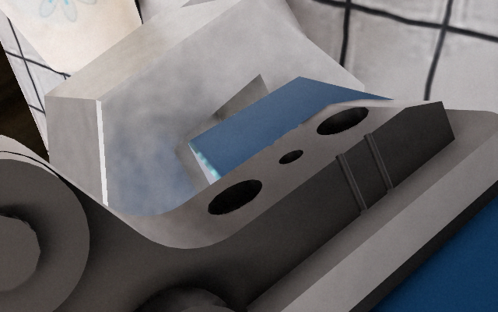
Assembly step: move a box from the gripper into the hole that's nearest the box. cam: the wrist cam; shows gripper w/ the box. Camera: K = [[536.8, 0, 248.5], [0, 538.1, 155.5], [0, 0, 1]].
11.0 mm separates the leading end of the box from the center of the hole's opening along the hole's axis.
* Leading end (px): (282, 189)
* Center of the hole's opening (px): (257, 184)
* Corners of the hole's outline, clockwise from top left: (169, 144), (260, 73), (326, 214), (255, 289)
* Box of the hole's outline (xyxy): [169, 73, 326, 289]
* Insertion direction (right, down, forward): [-0.60, -0.11, 0.79]
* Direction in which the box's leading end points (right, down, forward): [-0.26, -0.23, 0.94]
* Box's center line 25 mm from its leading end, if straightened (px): (347, 205)
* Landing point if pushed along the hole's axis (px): (258, 183)
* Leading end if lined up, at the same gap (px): (281, 190)
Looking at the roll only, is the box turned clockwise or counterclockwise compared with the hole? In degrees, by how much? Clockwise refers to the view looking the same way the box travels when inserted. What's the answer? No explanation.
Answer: 3 degrees clockwise
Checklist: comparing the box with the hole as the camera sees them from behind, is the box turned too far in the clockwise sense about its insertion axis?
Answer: Yes
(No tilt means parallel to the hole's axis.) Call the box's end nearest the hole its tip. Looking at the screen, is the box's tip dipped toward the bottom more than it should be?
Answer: No
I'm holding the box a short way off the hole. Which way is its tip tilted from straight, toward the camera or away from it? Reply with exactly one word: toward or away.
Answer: away
